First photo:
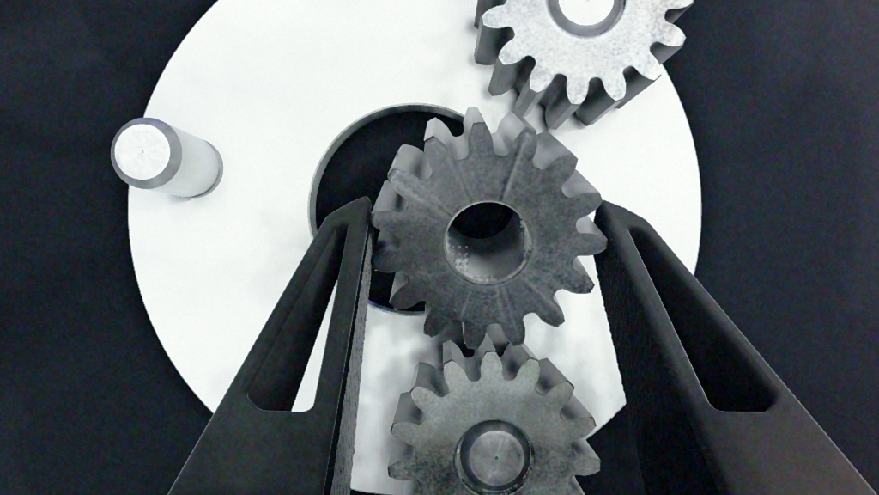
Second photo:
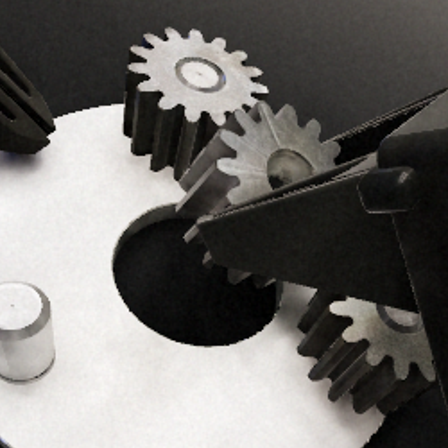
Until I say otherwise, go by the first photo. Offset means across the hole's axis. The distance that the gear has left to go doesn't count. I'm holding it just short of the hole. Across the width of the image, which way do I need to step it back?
To the left.

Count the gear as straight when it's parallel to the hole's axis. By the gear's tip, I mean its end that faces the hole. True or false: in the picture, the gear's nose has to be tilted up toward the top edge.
False

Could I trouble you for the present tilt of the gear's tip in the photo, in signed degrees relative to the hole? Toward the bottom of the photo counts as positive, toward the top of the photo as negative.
-18°

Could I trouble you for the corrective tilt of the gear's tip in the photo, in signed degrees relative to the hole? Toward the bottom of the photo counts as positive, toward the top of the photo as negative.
+18°
